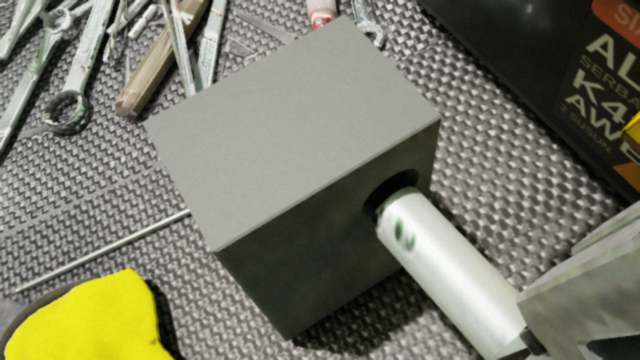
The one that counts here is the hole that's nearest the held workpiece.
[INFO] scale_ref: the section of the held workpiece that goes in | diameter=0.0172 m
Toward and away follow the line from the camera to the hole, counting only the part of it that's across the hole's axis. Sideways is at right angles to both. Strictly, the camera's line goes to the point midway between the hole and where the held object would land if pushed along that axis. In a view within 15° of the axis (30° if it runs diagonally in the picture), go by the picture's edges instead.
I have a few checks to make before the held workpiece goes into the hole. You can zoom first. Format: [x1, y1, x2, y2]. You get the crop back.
[330, 100, 590, 360]
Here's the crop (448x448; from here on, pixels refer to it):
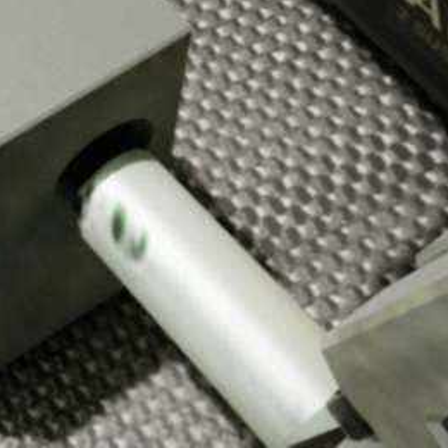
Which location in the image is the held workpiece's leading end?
[106, 184]
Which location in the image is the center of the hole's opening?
[105, 161]
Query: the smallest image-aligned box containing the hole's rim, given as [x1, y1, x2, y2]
[54, 118, 153, 200]
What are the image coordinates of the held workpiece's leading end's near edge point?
[95, 171]
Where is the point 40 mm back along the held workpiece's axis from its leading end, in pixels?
[289, 381]
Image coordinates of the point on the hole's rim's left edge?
[57, 197]
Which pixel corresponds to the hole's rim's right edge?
[153, 123]
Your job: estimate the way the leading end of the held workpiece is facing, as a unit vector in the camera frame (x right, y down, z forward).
[-0.59, -0.68, 0.43]
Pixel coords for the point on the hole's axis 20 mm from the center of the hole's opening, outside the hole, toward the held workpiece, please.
[183, 259]
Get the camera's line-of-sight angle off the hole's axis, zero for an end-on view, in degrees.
68 degrees
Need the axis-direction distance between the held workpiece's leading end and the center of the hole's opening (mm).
2 mm
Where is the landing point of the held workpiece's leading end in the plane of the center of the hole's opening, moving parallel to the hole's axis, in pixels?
[100, 177]
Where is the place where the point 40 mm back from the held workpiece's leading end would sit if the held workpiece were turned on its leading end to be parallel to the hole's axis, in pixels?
[271, 394]
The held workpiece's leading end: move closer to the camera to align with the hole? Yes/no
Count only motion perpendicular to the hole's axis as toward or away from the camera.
yes
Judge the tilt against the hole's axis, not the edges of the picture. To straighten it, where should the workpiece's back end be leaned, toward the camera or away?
It should be leaned toward the camera.
